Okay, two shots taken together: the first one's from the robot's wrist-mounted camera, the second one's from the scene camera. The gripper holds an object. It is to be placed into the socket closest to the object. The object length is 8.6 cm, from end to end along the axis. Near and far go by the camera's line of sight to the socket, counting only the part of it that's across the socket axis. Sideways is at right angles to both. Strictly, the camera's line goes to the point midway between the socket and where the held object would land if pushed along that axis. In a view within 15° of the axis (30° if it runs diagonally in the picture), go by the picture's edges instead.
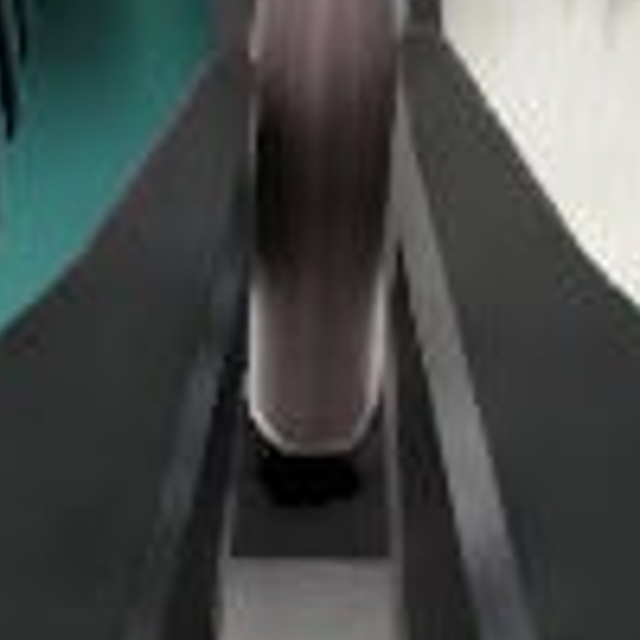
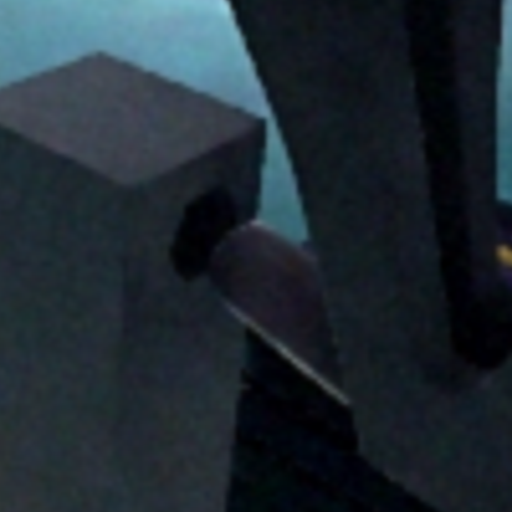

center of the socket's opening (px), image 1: (309, 448)
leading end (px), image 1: (311, 423)
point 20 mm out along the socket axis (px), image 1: (317, 321)
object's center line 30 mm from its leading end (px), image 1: (325, 138)
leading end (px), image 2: (227, 249)
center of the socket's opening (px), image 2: (203, 233)
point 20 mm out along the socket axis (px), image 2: (356, 309)
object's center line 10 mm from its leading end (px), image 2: (298, 304)
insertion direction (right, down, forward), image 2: [-0.71, -0.31, 0.63]
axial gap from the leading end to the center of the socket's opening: 3.5 mm
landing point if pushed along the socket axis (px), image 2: (203, 237)
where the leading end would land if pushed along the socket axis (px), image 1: (310, 443)
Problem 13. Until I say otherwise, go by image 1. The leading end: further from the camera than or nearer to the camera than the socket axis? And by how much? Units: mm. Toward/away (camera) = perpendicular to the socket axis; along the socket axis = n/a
further, 0.5 mm
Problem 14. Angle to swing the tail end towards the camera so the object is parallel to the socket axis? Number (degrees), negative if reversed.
13
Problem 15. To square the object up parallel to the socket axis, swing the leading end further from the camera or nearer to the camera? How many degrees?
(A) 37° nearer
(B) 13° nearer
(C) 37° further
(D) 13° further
D
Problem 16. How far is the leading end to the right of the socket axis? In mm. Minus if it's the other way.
0.0
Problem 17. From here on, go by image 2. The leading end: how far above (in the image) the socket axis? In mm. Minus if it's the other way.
-0.4
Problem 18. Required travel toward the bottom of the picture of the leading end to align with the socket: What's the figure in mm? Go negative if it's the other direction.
-0.4
